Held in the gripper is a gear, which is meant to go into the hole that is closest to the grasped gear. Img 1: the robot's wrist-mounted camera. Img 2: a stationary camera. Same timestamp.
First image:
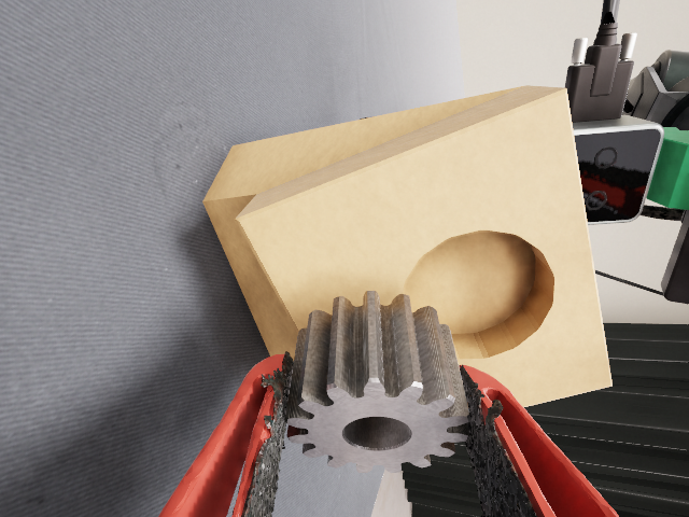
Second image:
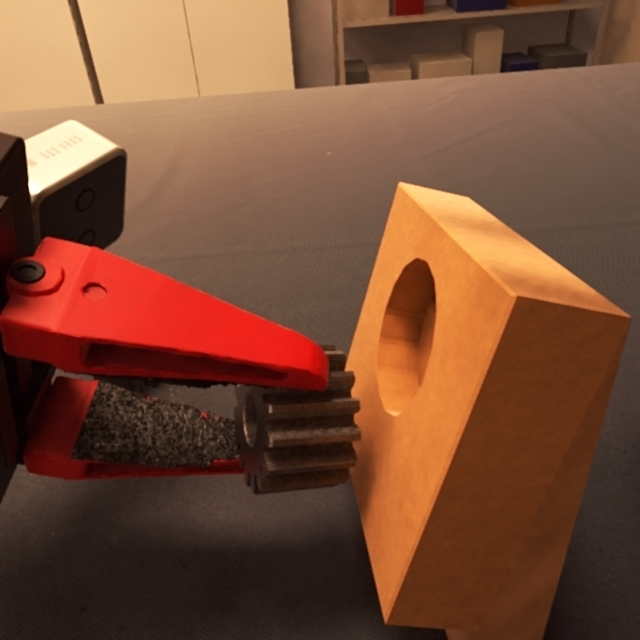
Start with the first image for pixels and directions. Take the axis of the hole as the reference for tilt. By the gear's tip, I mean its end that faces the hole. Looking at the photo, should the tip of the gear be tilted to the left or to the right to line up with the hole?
To the left.
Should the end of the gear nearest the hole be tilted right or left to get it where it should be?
left
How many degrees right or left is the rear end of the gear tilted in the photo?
3° left.
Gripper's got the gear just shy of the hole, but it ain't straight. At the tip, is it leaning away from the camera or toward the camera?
Toward
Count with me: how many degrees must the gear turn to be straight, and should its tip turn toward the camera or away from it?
13 degrees, away from the camera.
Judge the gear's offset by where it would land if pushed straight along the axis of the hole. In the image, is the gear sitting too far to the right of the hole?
No
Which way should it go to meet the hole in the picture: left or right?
Right
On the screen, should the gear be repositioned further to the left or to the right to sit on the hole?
It should be repositioned further to the right.
